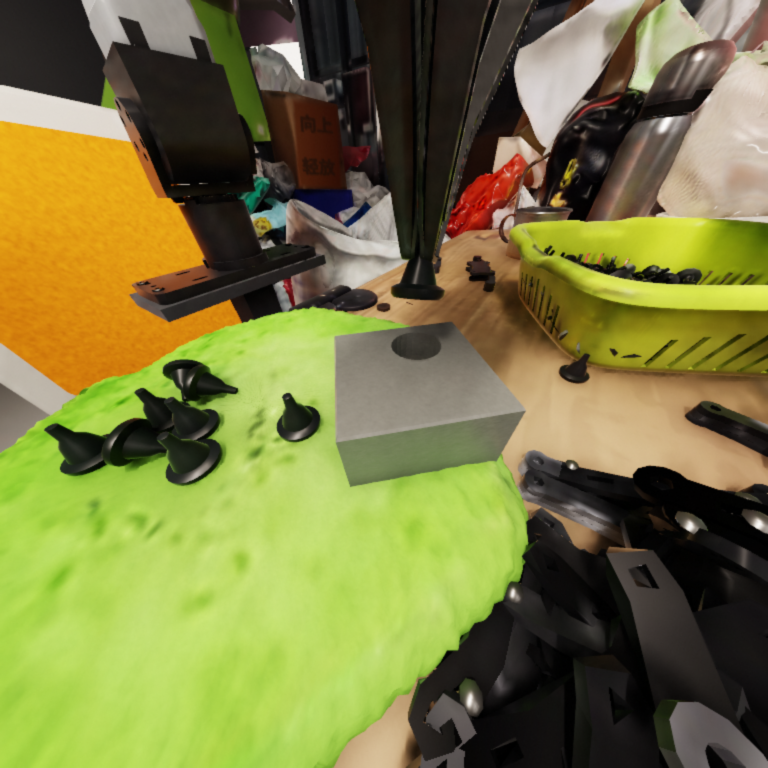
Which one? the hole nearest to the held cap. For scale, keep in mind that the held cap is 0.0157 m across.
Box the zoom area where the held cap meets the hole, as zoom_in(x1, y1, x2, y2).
zoom_in(350, 220, 530, 400)
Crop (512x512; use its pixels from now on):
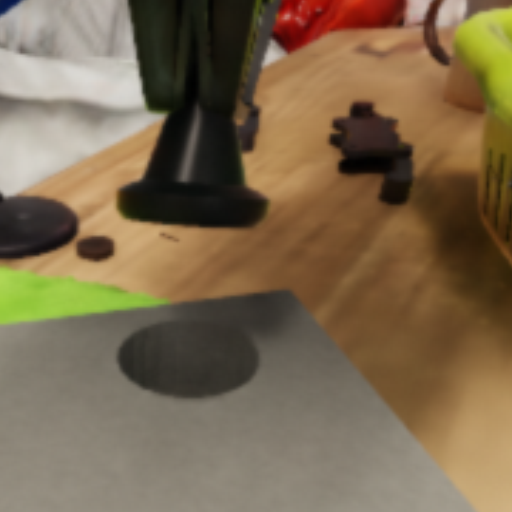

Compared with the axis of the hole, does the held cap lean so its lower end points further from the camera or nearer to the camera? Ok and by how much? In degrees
Nearer, 19°

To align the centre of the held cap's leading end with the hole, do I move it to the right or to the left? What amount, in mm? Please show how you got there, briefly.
Lower end at (189, 222), hole at (187, 356)
Gap along the axis ≈ 16.9 mm
Pushed straight in, it lands at (181, 358)
Its miss has a component of 5.8 px to the left
Scale that way ≈ 8.2 px/mm
Offset = 5.8 / 8.2 = 0.7 mm
Answer: Right, 0.7 mm

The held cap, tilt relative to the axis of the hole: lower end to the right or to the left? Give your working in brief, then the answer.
Lower end at (189, 222)
10 mm back along its center line: (201, 114)
If it were straight, that would be at (195, 117)
The difference has a component of 5.9 px to the right
At about 10.45 px/mm, that's 5.9 / 10.45 = 0.6 mm
Its top leans asin(0.6 / 10) = 3° that way, so its lower end points to the left
Answer: Left
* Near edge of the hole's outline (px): (185, 398)
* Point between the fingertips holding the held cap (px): (207, 92)
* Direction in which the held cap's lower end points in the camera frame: [-0.06, 0.91, 0.41]
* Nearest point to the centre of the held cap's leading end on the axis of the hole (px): (196, 219)
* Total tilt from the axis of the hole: 19°
